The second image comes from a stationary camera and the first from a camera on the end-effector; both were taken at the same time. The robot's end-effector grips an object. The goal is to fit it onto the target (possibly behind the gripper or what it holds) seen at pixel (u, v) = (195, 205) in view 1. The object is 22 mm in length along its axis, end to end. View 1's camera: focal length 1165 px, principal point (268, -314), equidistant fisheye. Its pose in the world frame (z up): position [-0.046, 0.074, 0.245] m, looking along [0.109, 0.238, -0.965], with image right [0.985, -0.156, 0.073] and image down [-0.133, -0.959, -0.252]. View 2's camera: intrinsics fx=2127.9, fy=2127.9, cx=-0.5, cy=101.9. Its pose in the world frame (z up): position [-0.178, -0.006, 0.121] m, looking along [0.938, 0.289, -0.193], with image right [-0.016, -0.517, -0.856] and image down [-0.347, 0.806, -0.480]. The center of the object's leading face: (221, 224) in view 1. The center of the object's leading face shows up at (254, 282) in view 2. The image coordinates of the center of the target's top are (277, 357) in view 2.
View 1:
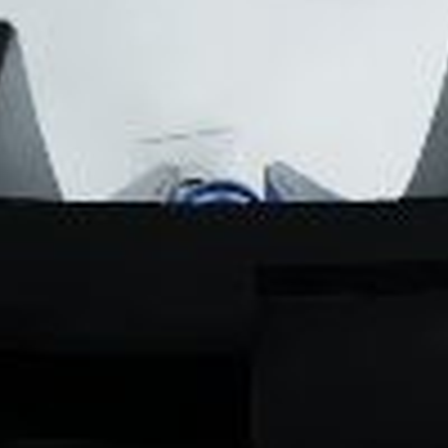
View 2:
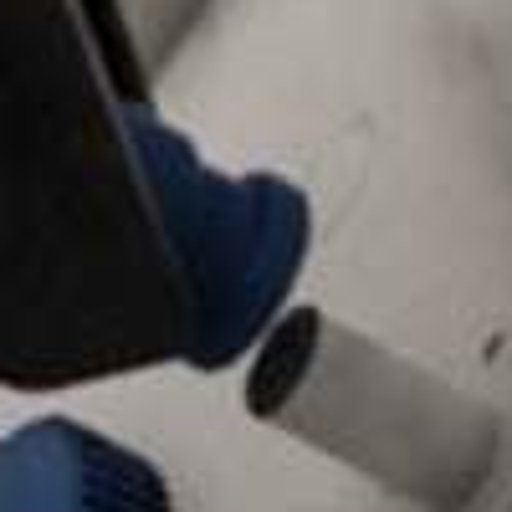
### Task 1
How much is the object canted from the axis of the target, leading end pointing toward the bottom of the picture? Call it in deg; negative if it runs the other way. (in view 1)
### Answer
0
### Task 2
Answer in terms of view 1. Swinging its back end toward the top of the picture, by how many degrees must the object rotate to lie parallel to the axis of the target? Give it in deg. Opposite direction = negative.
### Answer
0
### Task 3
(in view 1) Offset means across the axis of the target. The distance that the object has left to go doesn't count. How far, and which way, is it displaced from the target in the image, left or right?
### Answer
4 mm right
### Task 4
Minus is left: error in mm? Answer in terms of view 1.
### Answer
4 mm
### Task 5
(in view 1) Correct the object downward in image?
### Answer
No
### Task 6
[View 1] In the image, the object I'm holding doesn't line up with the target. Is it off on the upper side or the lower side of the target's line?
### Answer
lower
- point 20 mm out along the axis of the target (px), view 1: (197, 233)
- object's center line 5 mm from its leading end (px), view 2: (192, 248)
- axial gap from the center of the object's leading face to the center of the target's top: 3 mm
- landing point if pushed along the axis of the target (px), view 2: (292, 303)
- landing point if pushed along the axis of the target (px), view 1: (221, 219)
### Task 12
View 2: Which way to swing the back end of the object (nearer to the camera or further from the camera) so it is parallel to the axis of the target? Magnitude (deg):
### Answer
further, 1 deg
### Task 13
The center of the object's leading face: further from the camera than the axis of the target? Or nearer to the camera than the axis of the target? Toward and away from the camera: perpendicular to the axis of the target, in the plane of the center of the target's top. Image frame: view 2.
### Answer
further
